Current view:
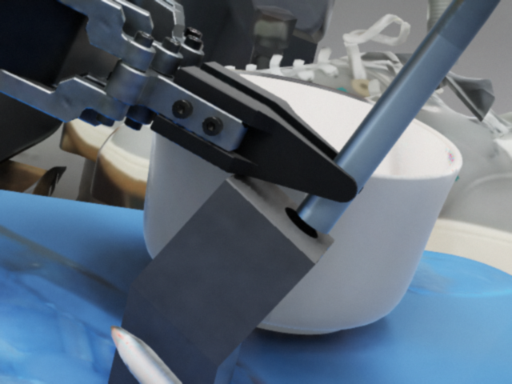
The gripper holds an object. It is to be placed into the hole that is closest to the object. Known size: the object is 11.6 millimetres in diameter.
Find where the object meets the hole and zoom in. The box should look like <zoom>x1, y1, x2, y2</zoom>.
<zoom>250, 80, 460, 290</zoom>
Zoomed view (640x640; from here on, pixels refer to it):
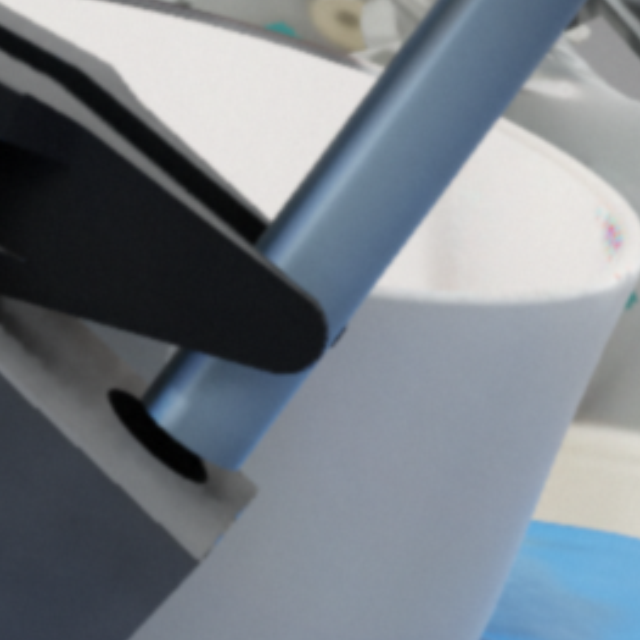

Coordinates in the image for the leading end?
(190, 432)

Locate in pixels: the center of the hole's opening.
(157, 436)

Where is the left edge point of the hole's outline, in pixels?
(108, 390)

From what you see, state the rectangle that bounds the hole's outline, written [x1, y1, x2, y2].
[107, 389, 208, 483]

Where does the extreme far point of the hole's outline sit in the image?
(169, 423)

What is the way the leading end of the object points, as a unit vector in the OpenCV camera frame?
[-0.57, 0.78, 0.25]

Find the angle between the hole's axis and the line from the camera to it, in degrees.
74.9 degrees

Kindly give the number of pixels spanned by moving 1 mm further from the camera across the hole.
2.7

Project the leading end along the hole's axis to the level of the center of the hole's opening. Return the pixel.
(172, 451)

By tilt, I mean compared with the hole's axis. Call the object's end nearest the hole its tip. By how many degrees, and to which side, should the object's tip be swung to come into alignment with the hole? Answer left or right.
6.3 degrees, left

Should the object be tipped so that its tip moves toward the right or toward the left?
Its tip should move toward the left.

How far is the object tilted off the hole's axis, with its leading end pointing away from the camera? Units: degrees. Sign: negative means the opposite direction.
-0.8

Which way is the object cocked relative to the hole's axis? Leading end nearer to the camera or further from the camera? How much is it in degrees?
Nearer, 0.8 degrees
